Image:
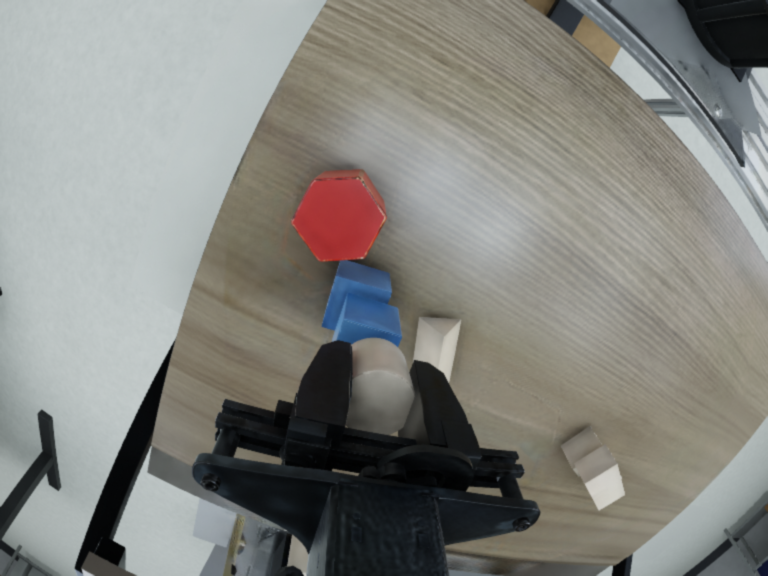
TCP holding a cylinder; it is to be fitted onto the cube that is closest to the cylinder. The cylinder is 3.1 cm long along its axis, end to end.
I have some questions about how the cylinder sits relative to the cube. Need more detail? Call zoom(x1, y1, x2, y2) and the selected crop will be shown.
zoom(280, 290, 440, 450)
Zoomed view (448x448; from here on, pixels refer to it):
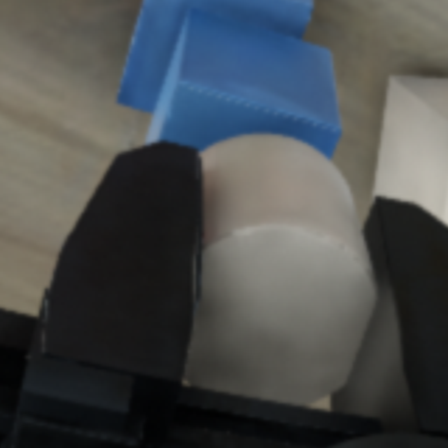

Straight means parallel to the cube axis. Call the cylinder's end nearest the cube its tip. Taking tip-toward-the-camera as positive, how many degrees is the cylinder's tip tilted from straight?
-7 degrees

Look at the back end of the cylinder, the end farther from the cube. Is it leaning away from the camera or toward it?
Toward it

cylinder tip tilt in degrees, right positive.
-3

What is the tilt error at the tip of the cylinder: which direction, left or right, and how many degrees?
Left, 3°

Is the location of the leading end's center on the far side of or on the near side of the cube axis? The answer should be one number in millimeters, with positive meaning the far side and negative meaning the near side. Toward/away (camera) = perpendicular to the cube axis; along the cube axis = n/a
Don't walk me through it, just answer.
1.8

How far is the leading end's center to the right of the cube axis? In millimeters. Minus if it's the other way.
4.1

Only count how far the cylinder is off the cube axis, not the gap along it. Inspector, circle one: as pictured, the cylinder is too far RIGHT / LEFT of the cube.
Right

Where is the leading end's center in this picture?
(259, 218)

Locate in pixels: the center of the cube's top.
(233, 179)

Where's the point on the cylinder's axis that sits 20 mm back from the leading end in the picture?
(266, 283)

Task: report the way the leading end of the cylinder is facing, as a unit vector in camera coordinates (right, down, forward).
[-0.08, -0.26, 0.96]

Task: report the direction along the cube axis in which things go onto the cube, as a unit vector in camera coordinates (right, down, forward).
[-0.03, -0.38, 0.93]

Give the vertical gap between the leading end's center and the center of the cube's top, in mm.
8.2

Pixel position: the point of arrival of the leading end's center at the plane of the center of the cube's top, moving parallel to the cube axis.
(259, 189)

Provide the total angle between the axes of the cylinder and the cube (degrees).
8
